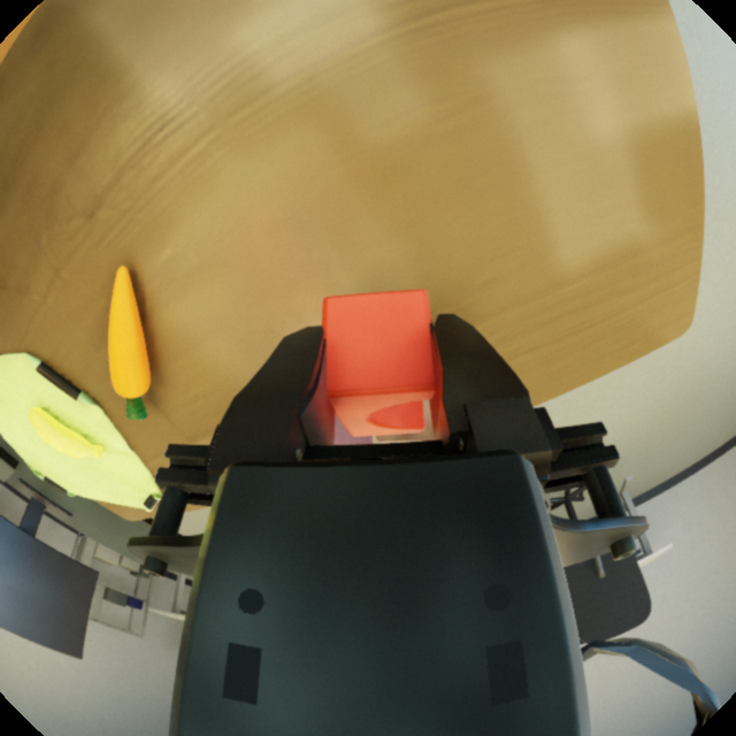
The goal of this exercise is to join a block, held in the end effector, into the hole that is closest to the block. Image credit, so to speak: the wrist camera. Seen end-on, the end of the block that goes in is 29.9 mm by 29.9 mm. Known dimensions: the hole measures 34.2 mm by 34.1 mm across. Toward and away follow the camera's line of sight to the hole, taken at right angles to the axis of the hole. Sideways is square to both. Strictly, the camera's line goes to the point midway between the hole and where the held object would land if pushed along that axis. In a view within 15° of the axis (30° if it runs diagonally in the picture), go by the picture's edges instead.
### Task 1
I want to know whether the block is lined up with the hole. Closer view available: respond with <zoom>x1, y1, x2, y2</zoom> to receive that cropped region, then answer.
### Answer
<zoom>260, 270, 460, 470</zoom>
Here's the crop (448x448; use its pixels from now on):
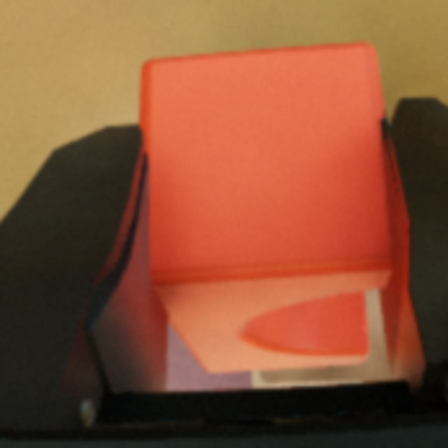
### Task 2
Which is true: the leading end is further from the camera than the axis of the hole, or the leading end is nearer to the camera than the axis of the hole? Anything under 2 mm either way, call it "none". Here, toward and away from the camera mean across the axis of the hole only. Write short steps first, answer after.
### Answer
Leading end at [281, 291], hole at [337, 304]
Gap along the axis ≈ 19.7 mm
Pushed straight in, it lands at [271, 321]
Its miss has a component of 41.8 px nearer to the camera
Scale that way ≈ 4.43 px/mm
Offset = 41.8 / 4.43 = 9.4 mm
Final answer: Nearer
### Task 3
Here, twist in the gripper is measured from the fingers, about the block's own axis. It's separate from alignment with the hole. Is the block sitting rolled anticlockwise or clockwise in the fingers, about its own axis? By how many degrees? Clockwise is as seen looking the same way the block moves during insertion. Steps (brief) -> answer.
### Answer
Across its leading end, its midline runs from [202, 296] to [360, 286]
Square in the fingers, that would run from [202, 296] to [360, 286]
So it's rolled about 0°
Final answer: 0 degrees
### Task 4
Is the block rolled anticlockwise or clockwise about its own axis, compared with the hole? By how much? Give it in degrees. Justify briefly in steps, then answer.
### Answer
Across its leading end, its midline runs from [202, 296] to [360, 286]
Matched to the hole, that would run from [202, 295] to [360, 287]
So it's rolled about 1° anticlockwise
Final answer: Anticlockwise, 1 degree
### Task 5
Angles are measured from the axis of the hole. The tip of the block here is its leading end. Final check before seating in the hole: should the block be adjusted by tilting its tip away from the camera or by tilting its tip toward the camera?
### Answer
It should be adjusted by tilting its tip 6° toward the camera.
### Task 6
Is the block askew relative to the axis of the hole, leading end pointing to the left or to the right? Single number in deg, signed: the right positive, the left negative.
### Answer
7
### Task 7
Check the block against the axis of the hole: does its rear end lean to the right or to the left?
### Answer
Left
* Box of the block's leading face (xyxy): [200, 212, 367, 374]
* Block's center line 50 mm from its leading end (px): [260, 182]
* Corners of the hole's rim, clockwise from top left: [255, 231], [405, 231], [420, 378], [260, 383]
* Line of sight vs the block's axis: 16 degrees
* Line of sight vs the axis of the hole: 20 degrees
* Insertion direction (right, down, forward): [-0.05, 0.41, 0.91]
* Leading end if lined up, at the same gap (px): [354, 272]
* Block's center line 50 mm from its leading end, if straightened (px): [320, 164]
